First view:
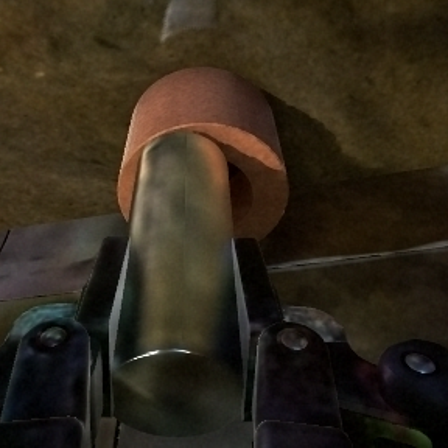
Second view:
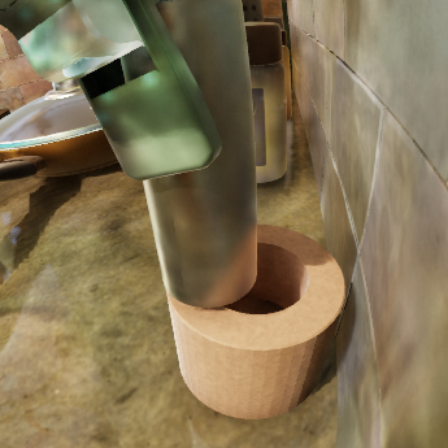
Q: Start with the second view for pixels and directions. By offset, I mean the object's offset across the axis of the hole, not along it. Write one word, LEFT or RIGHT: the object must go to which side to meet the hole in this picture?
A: RIGHT
